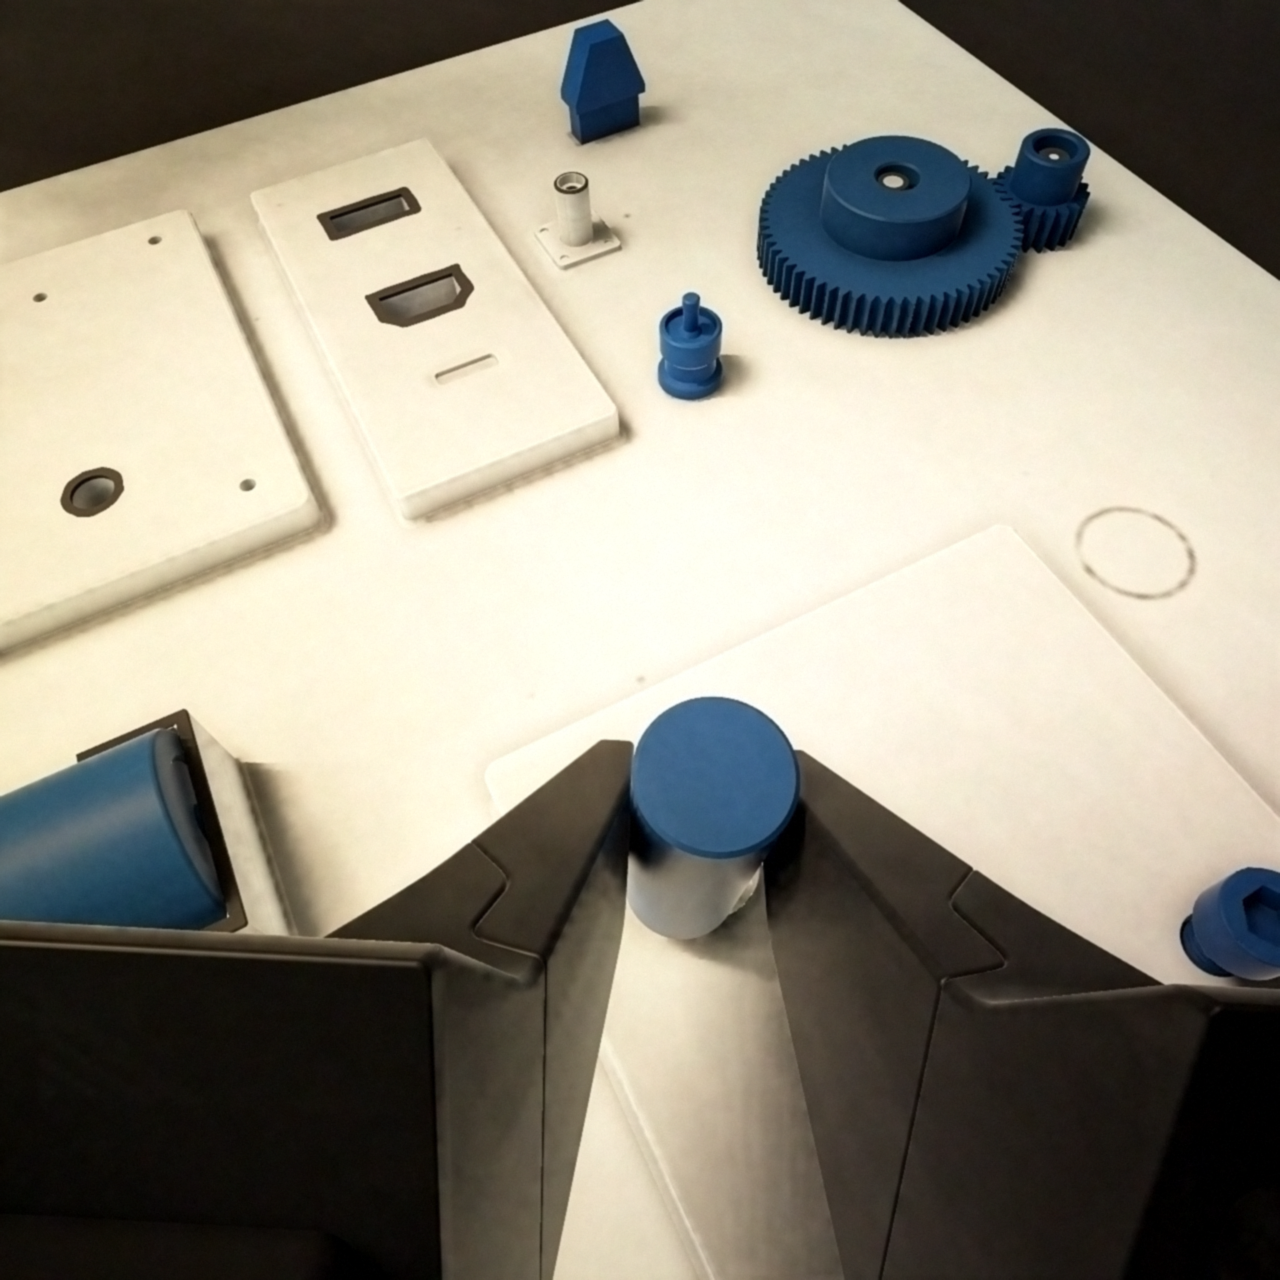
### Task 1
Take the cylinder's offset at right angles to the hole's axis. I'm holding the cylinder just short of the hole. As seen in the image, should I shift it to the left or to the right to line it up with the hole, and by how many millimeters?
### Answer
To the right, 3 mm
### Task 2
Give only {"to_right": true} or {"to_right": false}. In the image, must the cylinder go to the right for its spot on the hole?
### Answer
{"to_right": true}
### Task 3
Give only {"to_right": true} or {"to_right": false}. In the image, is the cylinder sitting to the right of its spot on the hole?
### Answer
{"to_right": false}
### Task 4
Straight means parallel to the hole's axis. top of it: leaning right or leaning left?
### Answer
right
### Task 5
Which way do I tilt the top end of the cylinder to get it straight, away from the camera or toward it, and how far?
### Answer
Away from the camera, 5 degrees
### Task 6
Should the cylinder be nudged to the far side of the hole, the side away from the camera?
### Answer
Yes
